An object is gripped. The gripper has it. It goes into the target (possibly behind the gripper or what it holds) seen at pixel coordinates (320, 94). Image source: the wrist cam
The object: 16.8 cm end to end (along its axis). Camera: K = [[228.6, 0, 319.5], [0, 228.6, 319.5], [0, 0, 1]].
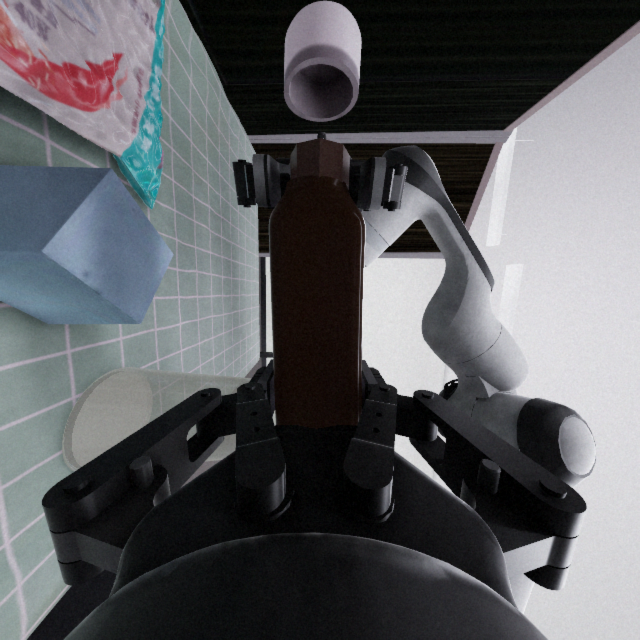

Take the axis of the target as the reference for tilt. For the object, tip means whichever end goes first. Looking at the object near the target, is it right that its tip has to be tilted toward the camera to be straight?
No
